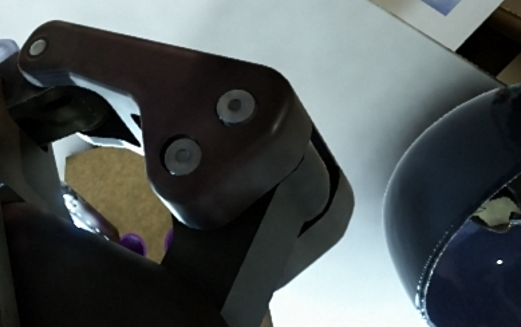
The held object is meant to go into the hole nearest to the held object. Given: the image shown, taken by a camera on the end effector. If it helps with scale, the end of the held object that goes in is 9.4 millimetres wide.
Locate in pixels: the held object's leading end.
(120, 246)

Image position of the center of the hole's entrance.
(129, 254)

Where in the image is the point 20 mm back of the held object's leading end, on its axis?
(100, 229)

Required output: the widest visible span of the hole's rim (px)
37

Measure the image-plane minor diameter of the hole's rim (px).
29

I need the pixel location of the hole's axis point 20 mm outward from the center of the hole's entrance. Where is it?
(104, 234)

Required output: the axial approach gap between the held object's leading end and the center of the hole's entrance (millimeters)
6.5

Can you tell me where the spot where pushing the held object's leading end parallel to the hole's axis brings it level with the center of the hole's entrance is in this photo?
(128, 252)

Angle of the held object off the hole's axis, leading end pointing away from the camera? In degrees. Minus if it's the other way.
9

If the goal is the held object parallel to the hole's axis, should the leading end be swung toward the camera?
Yes
